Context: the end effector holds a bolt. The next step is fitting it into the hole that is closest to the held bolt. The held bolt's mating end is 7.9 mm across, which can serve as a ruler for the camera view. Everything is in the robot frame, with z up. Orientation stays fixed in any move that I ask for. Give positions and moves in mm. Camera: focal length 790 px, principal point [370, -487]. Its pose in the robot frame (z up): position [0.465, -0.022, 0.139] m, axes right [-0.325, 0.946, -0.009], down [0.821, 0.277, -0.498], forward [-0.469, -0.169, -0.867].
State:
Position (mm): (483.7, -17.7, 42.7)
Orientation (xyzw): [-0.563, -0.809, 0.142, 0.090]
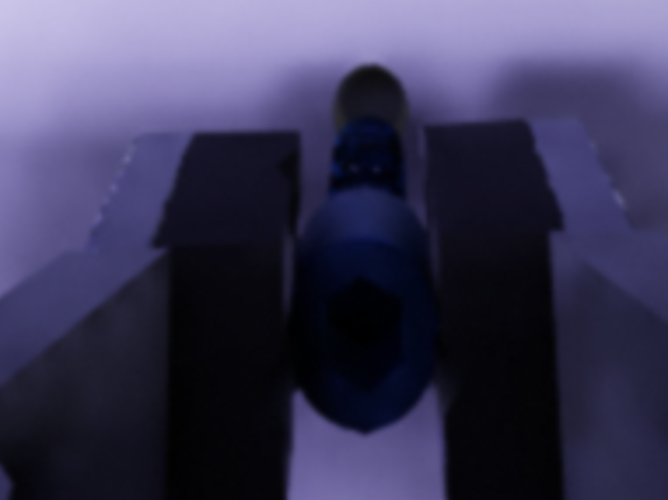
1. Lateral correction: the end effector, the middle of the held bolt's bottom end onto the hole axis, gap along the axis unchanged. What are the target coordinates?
(480.5, -18.6, 42.7)
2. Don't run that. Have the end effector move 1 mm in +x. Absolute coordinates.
(484.7, -17.7, 42.7)
